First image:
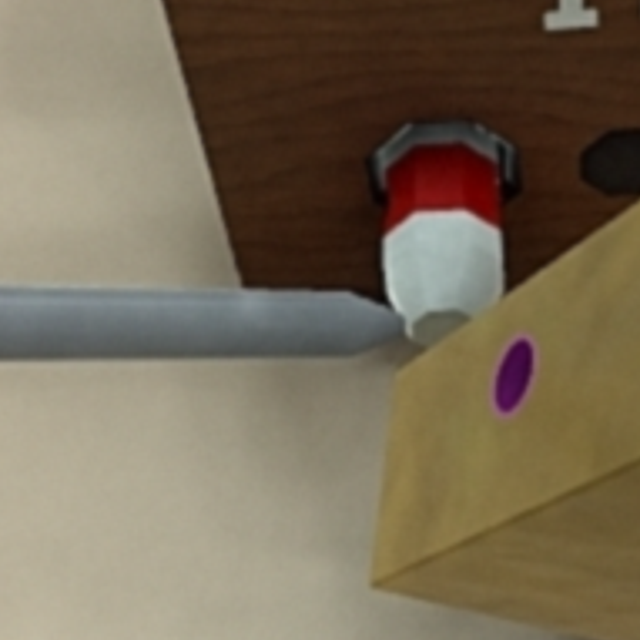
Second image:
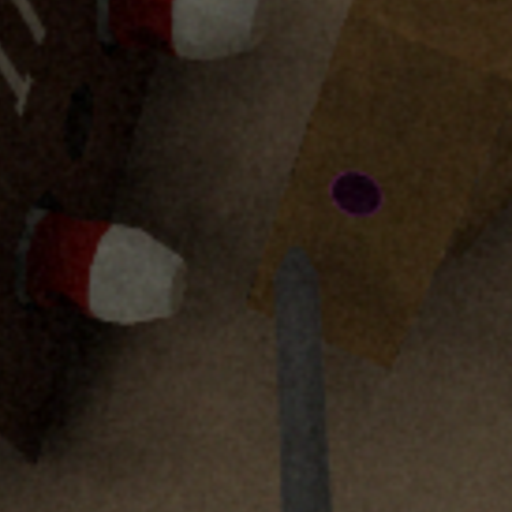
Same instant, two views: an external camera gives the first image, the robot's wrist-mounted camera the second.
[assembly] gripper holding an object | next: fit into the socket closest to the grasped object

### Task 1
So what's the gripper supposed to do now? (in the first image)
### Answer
Swing the object's rear end 14° up in the image and 14° farther from the camera, pivoting on its leading end. Shift the object 1.4 mm down in the image and 7.2 mm closer to the camera. Then slide it straight in.
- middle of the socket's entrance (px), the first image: (513, 375)
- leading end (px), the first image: (401, 325)
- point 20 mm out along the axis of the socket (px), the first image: (308, 313)
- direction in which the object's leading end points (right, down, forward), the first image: [0.81, -0.03, 0.59]
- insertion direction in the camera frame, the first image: [0.88, 0.25, 0.41]
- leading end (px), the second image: (295, 251)
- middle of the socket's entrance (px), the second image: (356, 194)
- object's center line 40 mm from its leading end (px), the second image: (304, 454)
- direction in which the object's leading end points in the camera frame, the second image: [0.03, -0.74, 0.67]
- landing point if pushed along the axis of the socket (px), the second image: (315, 213)
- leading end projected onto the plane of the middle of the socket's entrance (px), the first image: (487, 351)
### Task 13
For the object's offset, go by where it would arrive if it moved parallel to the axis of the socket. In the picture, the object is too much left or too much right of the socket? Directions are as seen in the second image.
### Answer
Too much left
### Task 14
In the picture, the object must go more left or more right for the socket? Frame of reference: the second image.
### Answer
More right
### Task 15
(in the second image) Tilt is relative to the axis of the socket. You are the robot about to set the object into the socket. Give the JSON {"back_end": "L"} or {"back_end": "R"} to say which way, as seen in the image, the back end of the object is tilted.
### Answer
{"back_end": "R"}
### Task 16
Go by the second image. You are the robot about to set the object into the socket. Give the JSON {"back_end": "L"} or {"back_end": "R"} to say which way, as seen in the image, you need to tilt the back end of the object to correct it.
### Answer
{"back_end": "L"}
